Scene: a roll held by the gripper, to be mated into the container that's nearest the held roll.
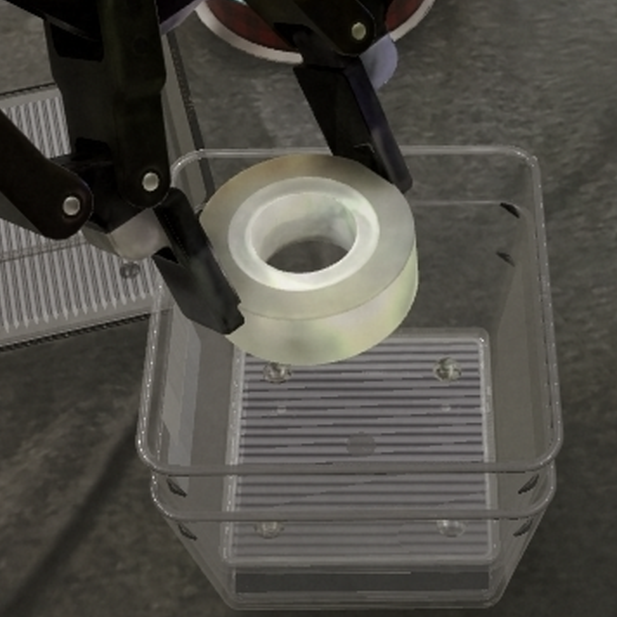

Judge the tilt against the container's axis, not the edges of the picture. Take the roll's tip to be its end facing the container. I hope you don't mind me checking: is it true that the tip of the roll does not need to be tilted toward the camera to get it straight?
Yes

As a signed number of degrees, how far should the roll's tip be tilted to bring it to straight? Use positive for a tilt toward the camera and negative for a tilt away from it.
-2.7°

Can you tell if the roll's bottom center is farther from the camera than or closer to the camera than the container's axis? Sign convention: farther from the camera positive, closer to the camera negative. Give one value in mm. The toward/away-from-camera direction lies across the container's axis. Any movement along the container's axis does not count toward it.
4.3

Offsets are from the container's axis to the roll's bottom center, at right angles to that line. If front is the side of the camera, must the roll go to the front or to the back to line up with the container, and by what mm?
To the front, 4.3 mm.

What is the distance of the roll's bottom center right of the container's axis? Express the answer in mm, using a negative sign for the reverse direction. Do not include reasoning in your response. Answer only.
-9.7

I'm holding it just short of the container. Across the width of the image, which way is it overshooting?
To the left.
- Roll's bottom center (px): (311, 279)
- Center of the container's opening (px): (351, 295)
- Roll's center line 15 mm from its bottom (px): (305, 241)
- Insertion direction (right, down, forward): [0.03, 0.63, 0.77]
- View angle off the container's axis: 36.2°
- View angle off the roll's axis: 39.7°
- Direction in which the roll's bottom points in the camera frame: [0.06, 0.67, 0.74]
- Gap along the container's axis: 2.1 mm
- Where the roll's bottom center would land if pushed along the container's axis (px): (311, 284)
